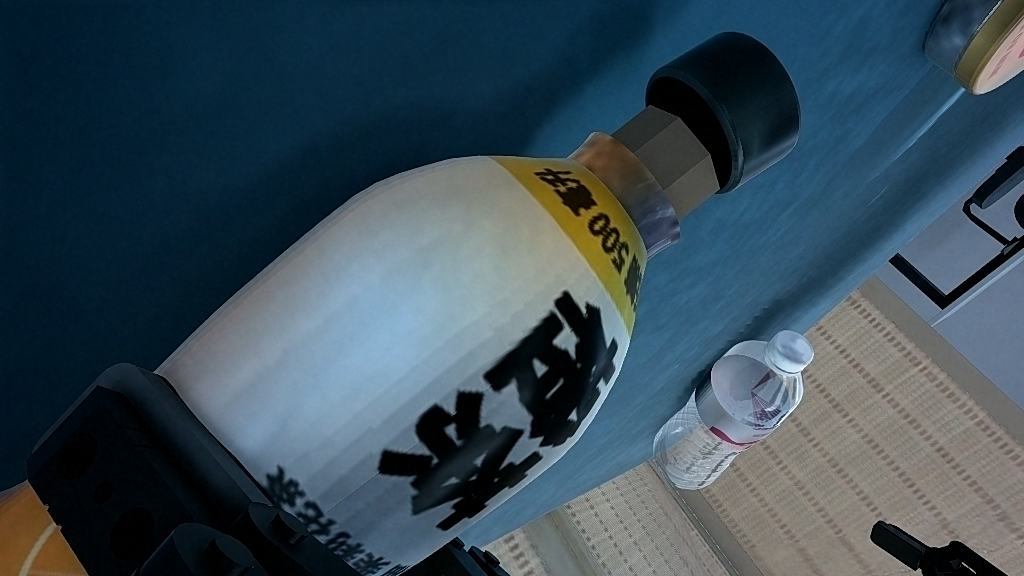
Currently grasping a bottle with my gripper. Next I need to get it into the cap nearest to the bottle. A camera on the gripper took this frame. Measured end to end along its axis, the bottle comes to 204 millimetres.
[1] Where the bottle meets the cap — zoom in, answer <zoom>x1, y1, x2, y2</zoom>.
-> <zoom>340, 0, 850, 510</zoom>
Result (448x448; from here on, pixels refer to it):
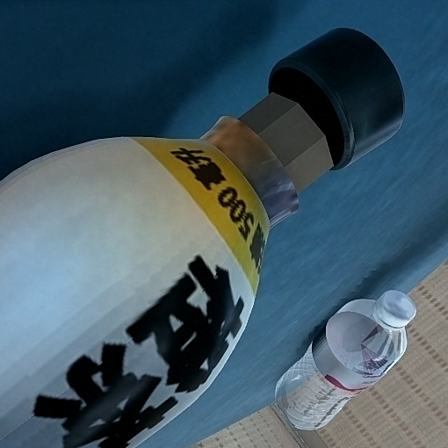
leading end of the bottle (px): (297, 134)
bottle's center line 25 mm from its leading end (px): (218, 197)
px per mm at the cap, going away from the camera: 2.1
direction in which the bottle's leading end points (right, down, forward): [0.78, -0.62, 0.08]
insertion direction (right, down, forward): [0.83, -0.53, 0.15]
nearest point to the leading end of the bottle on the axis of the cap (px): (298, 123)
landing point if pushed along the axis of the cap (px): (303, 130)
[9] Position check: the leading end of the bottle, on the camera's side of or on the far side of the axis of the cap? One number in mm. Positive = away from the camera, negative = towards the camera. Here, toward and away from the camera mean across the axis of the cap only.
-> 3.2
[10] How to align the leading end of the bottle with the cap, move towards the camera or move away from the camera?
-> towards
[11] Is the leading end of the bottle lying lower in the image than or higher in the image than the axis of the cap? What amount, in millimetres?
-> 2.3 mm lower
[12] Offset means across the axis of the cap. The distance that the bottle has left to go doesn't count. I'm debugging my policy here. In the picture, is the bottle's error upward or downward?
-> Downward
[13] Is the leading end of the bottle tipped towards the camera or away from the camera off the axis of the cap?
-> towards
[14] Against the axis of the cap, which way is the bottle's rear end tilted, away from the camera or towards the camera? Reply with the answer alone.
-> away
